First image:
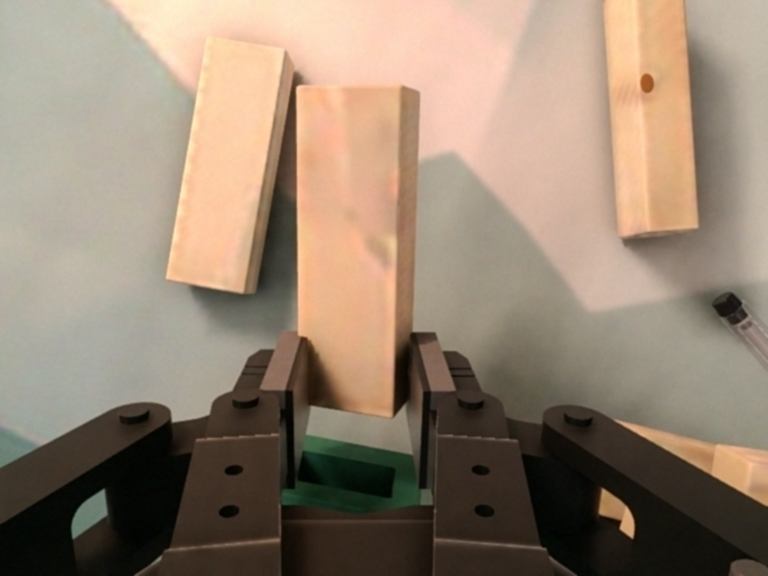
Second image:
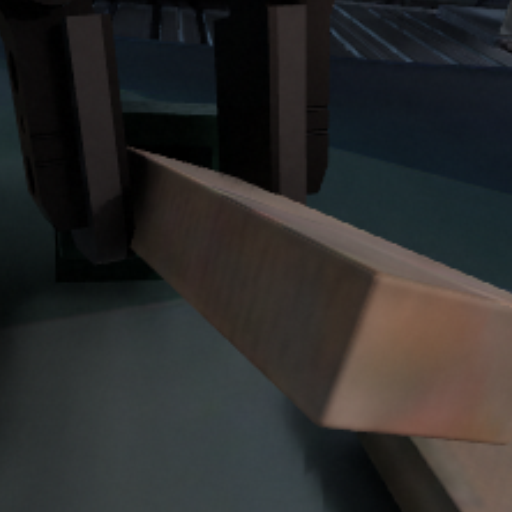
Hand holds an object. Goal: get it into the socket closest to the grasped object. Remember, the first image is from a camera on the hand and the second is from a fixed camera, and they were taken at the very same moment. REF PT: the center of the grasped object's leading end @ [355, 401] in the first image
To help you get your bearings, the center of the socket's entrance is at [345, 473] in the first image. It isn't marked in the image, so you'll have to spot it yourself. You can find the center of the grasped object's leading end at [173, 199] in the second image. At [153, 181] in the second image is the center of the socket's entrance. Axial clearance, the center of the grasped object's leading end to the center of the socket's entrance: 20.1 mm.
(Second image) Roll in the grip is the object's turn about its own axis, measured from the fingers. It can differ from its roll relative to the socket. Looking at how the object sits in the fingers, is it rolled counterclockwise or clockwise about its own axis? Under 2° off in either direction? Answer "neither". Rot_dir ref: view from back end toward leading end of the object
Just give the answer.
clockwise
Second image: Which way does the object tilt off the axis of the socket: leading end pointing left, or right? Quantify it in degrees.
8° left
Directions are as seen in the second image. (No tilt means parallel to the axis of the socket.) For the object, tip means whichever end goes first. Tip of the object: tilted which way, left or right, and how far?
8° to the left
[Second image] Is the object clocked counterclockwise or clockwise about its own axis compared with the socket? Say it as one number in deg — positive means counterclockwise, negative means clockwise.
-15
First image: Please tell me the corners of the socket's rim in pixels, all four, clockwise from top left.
[302, 450], [395, 468], [392, 498], [289, 479]
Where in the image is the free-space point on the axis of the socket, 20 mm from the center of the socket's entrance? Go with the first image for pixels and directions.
[357, 401]
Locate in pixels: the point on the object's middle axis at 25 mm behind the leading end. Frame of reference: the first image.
[356, 304]
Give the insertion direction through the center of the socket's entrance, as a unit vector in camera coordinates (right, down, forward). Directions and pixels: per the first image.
[-0.16, 0.96, 0.22]
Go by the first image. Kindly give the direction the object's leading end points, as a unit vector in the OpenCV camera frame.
[-0.02, 0.98, 0.21]
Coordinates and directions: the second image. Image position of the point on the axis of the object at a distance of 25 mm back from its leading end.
[227, 233]
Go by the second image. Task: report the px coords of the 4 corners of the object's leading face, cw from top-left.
[122, 144], [241, 178], [218, 248], [102, 222]
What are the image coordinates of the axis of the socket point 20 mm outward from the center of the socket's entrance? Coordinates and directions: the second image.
[171, 200]
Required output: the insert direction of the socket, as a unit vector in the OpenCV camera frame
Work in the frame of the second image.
[-0.22, -0.36, 0.91]
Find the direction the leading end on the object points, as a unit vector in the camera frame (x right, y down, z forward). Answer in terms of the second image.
[-0.35, -0.36, 0.86]
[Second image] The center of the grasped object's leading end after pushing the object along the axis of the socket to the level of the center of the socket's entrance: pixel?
[155, 180]
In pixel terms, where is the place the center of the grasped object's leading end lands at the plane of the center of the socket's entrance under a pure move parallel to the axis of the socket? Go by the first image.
[343, 473]
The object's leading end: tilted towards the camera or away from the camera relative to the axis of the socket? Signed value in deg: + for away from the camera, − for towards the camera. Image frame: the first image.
-1
